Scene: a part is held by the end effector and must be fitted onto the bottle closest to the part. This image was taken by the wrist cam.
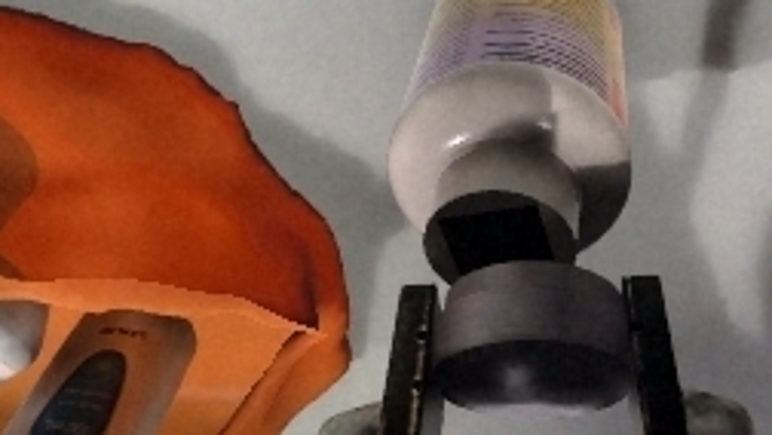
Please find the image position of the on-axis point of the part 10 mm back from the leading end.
[533, 352]
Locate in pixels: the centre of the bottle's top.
[499, 249]
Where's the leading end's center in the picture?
[533, 306]
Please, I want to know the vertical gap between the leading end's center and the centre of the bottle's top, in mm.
7.9 mm
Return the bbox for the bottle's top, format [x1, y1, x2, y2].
[423, 190, 576, 301]
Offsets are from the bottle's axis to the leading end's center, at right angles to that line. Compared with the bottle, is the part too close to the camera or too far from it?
Too far
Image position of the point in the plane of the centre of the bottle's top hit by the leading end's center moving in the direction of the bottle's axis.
[535, 278]
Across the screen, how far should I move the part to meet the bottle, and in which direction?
8.0 mm to the left
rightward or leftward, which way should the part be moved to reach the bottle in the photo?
leftward
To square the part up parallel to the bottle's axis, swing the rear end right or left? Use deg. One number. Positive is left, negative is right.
4
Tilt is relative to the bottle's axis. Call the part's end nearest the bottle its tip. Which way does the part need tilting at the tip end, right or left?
Right
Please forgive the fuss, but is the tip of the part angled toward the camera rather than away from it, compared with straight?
Yes
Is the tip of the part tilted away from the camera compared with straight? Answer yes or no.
no
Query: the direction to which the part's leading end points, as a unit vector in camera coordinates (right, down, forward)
[0.01, -0.78, 0.62]
